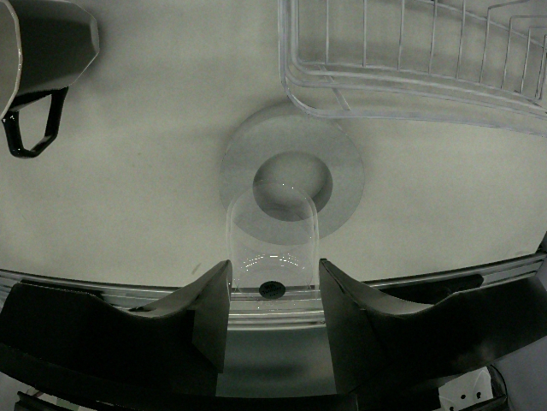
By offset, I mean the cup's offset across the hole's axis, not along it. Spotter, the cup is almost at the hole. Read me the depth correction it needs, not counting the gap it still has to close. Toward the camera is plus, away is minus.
+4.0 mm
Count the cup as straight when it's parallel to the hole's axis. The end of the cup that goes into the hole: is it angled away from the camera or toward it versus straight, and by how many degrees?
Away from the camera, 4°
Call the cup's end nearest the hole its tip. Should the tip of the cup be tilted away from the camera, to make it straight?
No
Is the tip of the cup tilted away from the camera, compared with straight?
Yes
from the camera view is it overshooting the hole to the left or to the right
to the left
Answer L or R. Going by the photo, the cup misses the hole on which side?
L
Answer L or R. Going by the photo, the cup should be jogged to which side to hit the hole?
R
